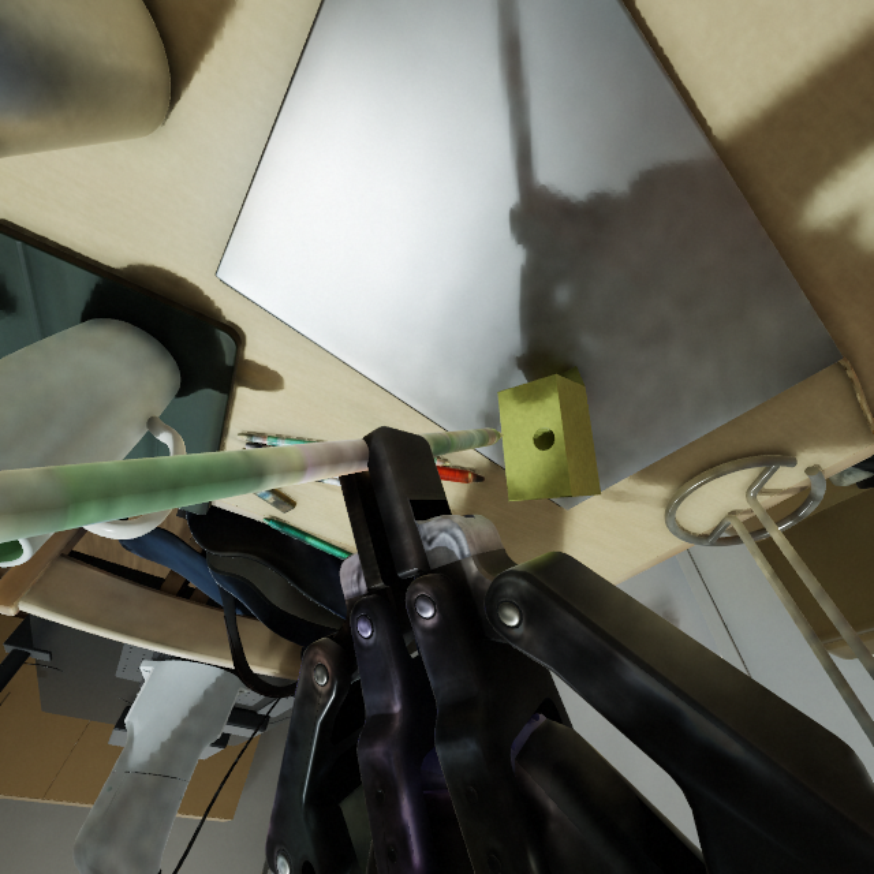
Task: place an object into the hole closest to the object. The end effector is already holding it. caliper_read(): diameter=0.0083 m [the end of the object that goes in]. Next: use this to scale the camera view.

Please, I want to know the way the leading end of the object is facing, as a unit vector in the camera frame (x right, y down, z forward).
[0.49, -0.05, 0.87]
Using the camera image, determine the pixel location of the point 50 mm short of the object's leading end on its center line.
(459, 440)
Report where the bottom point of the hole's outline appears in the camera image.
(541, 450)
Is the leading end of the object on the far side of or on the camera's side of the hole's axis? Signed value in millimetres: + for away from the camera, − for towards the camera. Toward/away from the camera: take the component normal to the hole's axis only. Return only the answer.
+5.0
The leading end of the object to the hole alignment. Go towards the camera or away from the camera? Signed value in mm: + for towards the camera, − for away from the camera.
+5.0
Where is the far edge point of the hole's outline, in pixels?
(533, 437)
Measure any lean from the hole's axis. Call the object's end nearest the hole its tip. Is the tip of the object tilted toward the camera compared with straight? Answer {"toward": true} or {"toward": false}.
{"toward": false}
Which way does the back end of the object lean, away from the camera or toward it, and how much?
Toward the camera, 15 degrees.
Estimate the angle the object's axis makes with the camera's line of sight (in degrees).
20°
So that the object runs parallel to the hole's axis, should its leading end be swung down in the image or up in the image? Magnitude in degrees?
down, 6°
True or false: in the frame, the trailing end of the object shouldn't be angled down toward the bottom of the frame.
True
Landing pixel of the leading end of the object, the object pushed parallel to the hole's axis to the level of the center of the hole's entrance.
(535, 440)
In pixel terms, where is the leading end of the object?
(502, 434)
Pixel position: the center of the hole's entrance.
(543, 438)
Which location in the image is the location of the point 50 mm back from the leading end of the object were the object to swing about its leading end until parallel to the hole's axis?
(435, 424)
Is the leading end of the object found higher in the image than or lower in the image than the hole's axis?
lower
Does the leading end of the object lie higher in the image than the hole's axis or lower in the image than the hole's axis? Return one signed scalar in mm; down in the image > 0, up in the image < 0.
+1.4
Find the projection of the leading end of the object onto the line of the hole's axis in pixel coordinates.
(510, 433)
